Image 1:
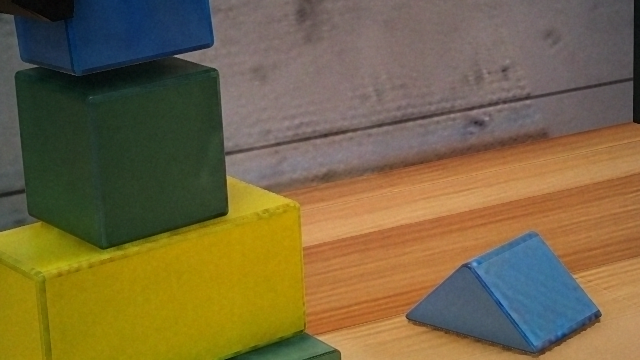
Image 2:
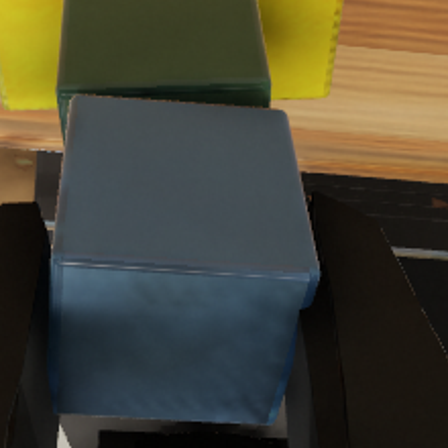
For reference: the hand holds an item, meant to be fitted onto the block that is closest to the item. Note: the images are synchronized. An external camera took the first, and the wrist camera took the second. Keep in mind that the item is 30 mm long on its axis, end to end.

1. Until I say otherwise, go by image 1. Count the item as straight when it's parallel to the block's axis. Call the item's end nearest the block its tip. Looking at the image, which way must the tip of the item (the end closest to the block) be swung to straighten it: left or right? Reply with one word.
left

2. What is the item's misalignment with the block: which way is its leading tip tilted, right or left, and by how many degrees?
Right, 4 degrees

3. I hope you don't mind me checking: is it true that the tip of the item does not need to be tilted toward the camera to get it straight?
Yes

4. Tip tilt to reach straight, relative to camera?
5° away from the camera.
